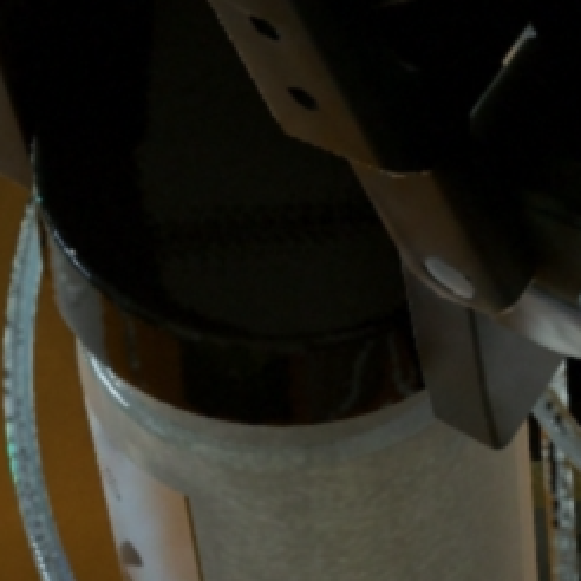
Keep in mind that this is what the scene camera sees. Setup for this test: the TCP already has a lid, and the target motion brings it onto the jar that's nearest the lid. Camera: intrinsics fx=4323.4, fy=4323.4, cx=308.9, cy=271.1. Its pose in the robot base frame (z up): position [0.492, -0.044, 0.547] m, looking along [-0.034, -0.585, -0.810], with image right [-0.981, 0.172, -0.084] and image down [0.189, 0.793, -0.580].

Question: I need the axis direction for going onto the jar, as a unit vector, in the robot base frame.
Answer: [0.00, 0.00, -1.00]

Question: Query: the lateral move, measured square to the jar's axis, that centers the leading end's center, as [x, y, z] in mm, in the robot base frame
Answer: [0.0, -0.5, 0.0]
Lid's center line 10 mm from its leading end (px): (281, 160)
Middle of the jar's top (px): (290, 272)
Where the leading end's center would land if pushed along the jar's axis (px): (290, 277)
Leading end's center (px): (283, 225)

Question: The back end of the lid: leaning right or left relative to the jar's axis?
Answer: Right
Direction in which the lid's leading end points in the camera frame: [0.01, 0.59, 0.81]
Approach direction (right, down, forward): [0.08, 0.58, 0.81]
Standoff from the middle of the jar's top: 8 mm
